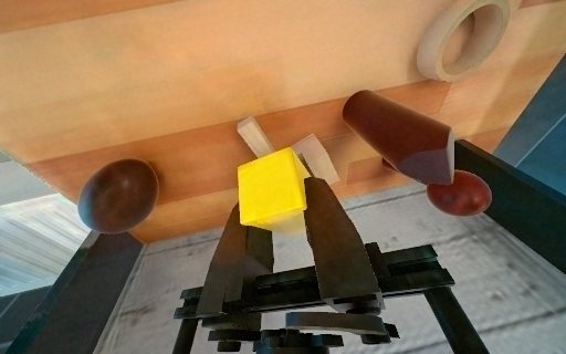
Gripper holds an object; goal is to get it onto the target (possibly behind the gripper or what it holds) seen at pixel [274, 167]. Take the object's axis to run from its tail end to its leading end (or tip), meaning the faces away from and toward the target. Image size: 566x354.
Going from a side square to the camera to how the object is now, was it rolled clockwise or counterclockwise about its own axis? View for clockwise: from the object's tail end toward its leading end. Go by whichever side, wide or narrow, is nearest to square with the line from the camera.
Counterclockwise
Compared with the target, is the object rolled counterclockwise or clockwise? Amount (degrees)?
0 degrees
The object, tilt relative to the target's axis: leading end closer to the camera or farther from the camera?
Closer
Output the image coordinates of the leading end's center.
(285, 178)
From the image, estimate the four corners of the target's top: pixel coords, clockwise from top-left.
(236, 131), (253, 121), (301, 193), (288, 199)
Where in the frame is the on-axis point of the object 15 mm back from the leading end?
(289, 201)
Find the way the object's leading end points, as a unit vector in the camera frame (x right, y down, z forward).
[-0.15, -0.88, 0.45]
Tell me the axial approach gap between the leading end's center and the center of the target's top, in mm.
13
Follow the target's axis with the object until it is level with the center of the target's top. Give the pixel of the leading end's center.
(281, 165)
